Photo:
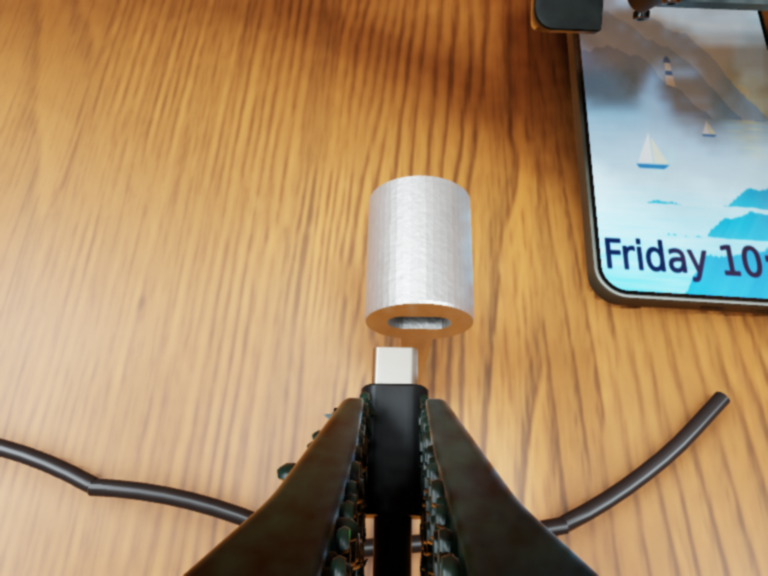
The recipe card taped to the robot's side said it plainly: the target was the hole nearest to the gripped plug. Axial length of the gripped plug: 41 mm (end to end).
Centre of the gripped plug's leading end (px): (395, 349)
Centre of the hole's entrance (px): (419, 323)
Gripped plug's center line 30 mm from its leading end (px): (392, 523)
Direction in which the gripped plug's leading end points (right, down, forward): [0.02, -0.89, 0.46]
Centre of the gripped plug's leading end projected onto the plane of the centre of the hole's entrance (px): (396, 309)

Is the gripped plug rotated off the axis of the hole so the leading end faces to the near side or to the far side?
Far side

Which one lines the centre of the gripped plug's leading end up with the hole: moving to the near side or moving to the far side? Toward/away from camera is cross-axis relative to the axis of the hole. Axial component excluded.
Far side
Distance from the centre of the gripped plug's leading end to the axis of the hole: 8.6 mm
